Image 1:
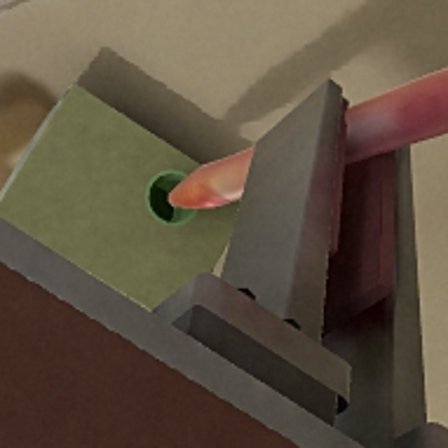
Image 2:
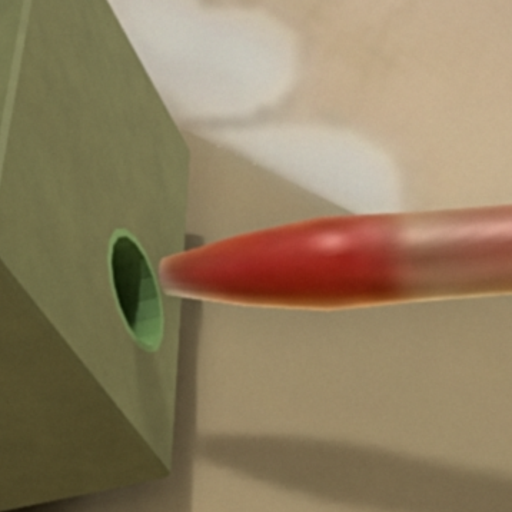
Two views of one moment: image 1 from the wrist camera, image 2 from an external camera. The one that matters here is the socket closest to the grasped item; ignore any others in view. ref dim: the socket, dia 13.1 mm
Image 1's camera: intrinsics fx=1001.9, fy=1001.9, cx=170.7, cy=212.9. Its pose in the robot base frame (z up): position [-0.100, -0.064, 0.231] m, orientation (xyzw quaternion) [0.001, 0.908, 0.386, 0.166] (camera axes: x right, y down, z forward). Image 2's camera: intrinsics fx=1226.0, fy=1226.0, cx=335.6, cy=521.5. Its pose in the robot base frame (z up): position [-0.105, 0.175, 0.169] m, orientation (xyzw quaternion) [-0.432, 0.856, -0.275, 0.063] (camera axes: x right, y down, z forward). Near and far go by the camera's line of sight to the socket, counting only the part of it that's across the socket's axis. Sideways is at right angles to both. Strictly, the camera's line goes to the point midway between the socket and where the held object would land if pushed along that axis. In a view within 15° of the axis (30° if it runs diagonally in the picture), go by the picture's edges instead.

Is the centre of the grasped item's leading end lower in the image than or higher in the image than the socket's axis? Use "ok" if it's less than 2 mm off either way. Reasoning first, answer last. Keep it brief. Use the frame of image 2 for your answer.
Leading end at (165, 276), socket at (137, 290)
Gap along the axis ≈ 4.3 mm
Pushed straight in, it lands at (133, 284)
Its miss has a component of 7.0 px up in the image
Scale that way ≈ 8.52 px/mm
Offset = 7.0 / 8.52 = 0.8 mm
So: ok
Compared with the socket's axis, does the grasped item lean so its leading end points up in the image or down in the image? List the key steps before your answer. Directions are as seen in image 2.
Leading end at (165, 276)
30 mm back along its center line: (414, 256)
If it were straight, that would be at (408, 215)
The difference has a component of 41.1 px down in the image
At about 9.04 px/mm, that's 41.1 / 9.04 = 4.5 mm
Its tail end leans asin(4.5 / 30) = 9° that way, so its leading end points up in the image
So: up
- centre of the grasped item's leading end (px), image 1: (175, 198)
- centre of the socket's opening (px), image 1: (172, 197)
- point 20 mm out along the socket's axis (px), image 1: (197, 185)
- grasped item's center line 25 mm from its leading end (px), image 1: (221, 181)
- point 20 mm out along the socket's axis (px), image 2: (293, 251)
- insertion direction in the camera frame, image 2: [-0.95, 0.18, 0.25]
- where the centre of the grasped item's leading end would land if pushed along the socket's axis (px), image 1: (170, 201)
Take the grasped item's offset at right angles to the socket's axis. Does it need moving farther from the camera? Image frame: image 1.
Yes.
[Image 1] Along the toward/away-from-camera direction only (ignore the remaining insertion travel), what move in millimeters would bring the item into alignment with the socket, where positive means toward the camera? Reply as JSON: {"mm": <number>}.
{"mm": -0.9}
